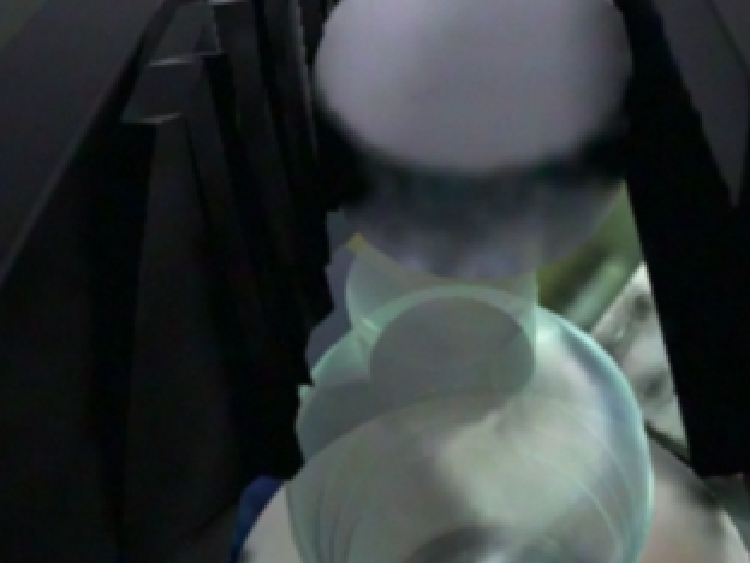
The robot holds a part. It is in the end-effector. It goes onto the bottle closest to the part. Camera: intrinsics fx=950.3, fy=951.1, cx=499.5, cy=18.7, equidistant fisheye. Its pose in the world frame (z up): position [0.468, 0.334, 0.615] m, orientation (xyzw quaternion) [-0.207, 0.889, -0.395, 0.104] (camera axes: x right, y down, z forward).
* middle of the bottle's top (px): [440, 285]
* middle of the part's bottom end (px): [478, 161]
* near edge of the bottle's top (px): [448, 370]
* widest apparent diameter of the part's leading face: 291 px
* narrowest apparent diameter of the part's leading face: 228 px
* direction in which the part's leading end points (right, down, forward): [0.01, 0.73, 0.68]
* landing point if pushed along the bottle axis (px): [488, 334]
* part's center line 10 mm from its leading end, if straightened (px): [473, 79]
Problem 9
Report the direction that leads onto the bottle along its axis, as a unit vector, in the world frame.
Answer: [0.00, 0.00, -1.00]
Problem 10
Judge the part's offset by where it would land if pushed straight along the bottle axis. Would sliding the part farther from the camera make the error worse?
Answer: No
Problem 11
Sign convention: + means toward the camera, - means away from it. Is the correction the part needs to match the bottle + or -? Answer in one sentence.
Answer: The correction is -.
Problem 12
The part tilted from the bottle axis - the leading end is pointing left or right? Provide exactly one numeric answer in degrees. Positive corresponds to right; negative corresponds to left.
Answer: -0.4
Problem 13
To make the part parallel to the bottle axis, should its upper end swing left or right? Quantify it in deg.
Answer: left, 0.4°
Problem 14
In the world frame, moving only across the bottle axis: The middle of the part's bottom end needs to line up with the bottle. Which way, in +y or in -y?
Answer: -y
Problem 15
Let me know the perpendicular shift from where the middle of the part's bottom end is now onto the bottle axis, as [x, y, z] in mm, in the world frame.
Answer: [7.9, -3.3, 0.0]
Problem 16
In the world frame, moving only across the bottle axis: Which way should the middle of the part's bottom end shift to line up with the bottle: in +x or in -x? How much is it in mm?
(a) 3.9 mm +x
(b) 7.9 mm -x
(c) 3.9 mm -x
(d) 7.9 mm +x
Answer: d
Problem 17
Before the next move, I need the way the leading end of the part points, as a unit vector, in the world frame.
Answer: [0.01, -0.01, -1.00]
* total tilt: 1.0°
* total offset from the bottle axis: 8.6 mm
